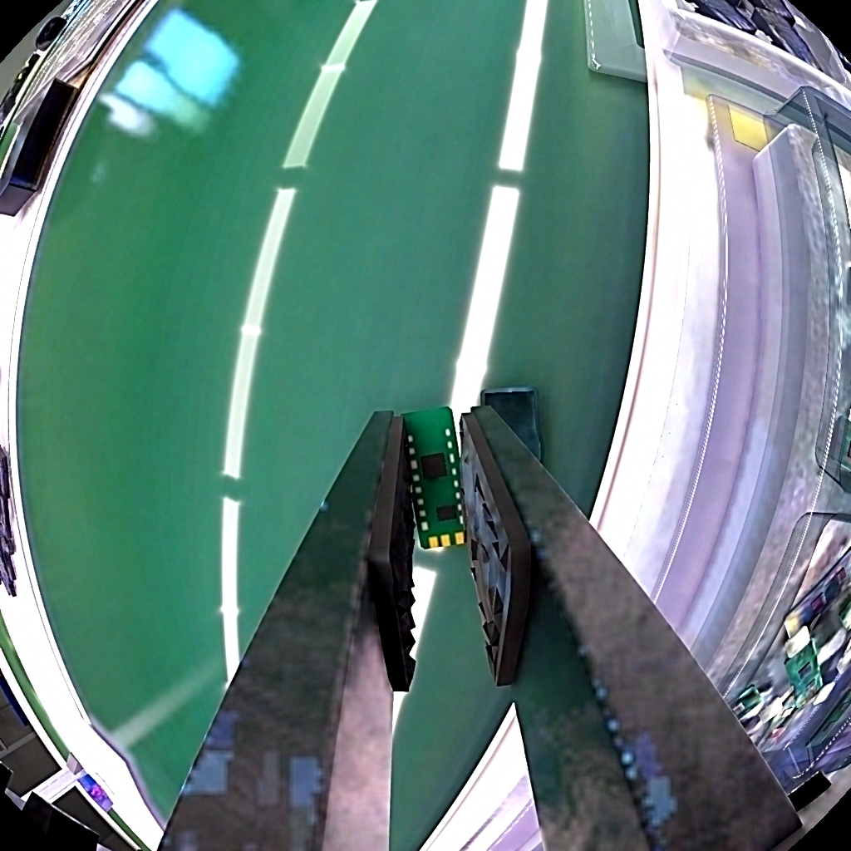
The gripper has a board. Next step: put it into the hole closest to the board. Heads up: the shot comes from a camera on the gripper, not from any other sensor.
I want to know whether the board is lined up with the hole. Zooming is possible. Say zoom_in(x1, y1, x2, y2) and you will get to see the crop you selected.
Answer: zoom_in(370, 390, 600, 620)
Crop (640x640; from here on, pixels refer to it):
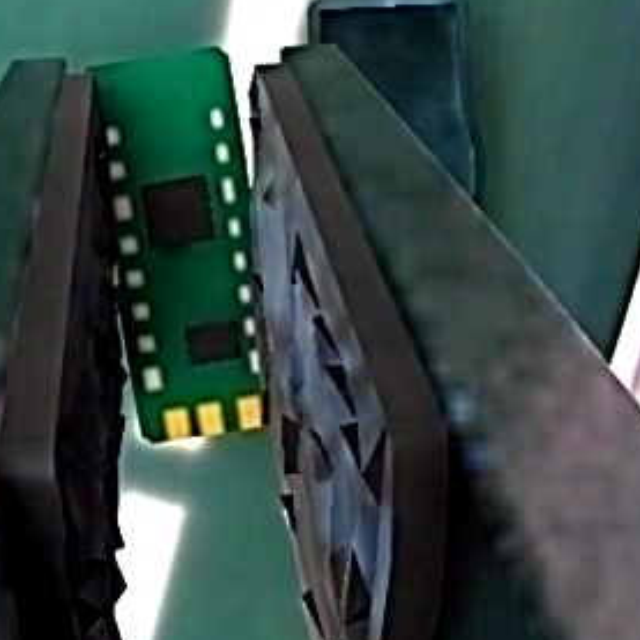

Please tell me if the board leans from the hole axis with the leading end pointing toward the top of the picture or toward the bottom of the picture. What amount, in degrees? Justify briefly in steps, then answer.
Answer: Leading end at [184, 248]
10 mm back along its center line: [189, 274]
If it were straight, that would be at [150, 282]
The difference has a component of 8.4 px toward the top of the picture
At about 14.91 px/mm, that's 8.4 / 14.91 = 0.6 mm
Its back end leans asin(0.6 / 10) = 3° that way, so its leading end points toward the bottom of the picture
Answer: 3° down

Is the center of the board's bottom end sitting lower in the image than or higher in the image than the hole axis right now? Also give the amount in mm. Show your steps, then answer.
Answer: Leading end at [184, 248], hole at [395, 172]
Gap along the axis ≈ 23.9 mm
Pushed straight in, it lands at [239, 193]
Its miss has a component of 25.6 px toward the bottom of the picture
Scale that way ≈ 10.5 px/mm
Offset = 25.6 / 10.5 = 2.4 mm
Answer: 2.4 mm lower

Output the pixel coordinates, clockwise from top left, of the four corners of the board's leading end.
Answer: [77, 69], [226, 44], [285, 416], [142, 440]

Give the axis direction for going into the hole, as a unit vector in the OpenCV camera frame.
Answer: [0.25, -0.09, 0.97]

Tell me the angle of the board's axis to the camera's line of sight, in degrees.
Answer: 10

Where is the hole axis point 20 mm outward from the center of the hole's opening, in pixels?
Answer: [388, 213]
